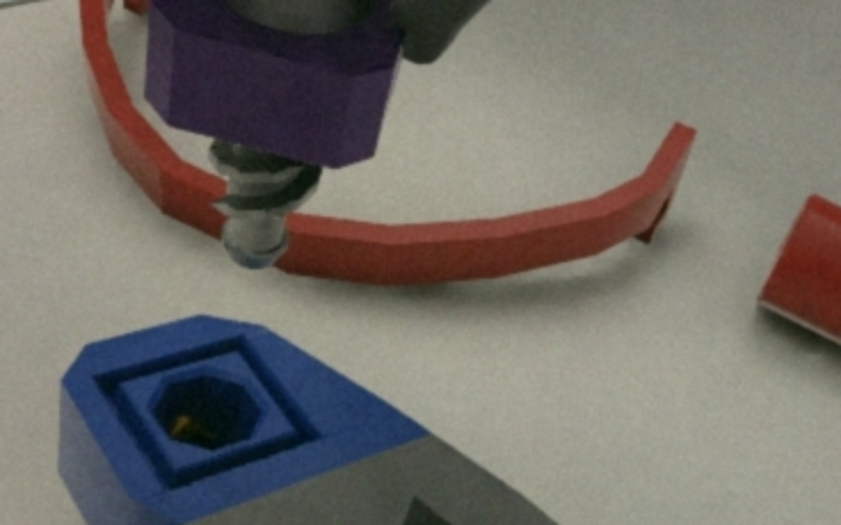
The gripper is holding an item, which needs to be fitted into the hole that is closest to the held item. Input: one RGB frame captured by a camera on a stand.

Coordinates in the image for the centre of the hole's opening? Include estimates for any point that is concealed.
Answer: (208, 406)
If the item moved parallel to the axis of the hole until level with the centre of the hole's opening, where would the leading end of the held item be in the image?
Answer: (228, 426)
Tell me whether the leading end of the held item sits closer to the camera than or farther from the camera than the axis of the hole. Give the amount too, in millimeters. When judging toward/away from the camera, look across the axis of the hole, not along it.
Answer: closer, 3 mm
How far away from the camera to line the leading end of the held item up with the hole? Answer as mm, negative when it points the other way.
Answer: 3
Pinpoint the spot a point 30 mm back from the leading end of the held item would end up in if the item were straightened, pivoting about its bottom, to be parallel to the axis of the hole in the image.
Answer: (288, 0)
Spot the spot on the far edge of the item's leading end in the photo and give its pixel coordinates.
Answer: (255, 233)
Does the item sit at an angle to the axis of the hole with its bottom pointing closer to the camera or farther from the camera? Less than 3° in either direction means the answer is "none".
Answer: farther
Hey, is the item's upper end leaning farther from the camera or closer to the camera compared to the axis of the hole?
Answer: closer
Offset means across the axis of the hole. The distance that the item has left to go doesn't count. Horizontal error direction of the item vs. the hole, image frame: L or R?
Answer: R
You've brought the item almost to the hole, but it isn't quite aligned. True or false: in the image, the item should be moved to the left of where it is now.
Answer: True
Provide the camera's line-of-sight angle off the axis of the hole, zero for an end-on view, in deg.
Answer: 45°
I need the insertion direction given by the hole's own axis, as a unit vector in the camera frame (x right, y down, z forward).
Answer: [-0.24, 0.77, 0.59]
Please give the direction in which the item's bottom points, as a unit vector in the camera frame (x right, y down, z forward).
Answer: [-0.25, 0.68, 0.69]
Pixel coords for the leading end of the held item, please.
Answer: (252, 253)
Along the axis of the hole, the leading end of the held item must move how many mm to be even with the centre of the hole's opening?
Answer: 26 mm
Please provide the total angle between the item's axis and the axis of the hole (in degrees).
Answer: 7°
